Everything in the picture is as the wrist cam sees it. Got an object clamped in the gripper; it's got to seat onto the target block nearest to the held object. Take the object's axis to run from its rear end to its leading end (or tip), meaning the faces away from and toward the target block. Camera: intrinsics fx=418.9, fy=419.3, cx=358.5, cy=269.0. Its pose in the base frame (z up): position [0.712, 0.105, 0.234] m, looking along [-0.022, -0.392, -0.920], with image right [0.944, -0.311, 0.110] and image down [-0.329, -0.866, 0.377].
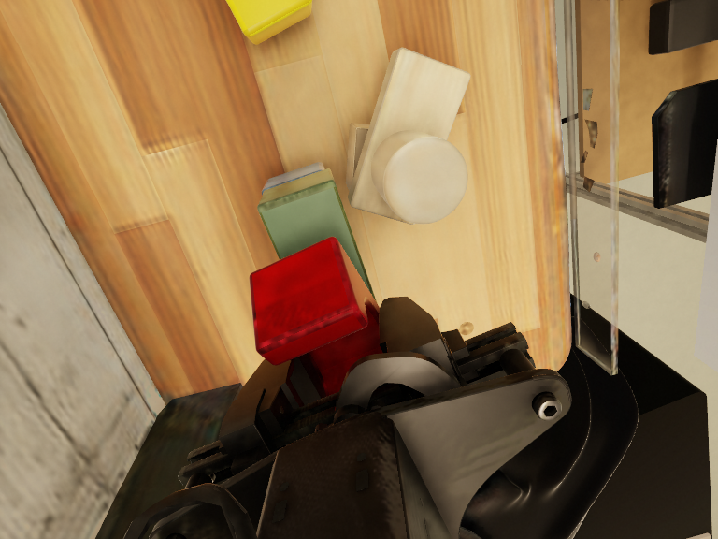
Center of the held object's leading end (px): [329, 303]
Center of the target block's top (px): [323, 267]
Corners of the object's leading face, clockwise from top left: [246, 272], [334, 231], [391, 326], [325, 354]
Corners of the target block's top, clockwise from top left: [255, 207], [334, 179], [383, 318], [314, 342]
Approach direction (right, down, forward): [-0.11, -0.38, 0.92]
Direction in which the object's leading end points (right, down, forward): [-0.24, -0.71, 0.66]
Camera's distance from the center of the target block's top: 16.2 cm
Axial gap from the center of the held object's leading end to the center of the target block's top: 17.2 mm
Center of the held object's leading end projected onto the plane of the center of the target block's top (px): [327, 283]
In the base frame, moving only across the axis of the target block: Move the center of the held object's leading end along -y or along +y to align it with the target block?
+y
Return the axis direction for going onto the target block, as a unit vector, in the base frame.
[0.00, 0.00, -1.00]
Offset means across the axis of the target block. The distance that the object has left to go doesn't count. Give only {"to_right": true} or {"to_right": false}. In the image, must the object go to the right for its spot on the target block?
{"to_right": false}
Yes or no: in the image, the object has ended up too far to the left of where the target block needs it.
No
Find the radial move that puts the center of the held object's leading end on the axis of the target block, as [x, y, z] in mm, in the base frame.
[1.0, 7.0, 0.0]
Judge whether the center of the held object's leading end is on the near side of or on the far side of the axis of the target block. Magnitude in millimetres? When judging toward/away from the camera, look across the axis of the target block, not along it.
7.0 mm to the far side
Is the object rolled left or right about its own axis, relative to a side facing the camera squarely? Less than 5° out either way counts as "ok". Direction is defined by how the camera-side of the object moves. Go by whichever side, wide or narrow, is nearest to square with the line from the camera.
Left
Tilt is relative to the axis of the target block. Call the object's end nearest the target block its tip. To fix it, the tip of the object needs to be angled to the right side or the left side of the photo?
It needs to be angled to the right side.
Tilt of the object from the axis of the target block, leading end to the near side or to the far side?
Near side
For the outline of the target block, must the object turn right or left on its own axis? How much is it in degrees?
7° right
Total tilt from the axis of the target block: 26°
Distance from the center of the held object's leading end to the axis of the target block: 7.0 mm
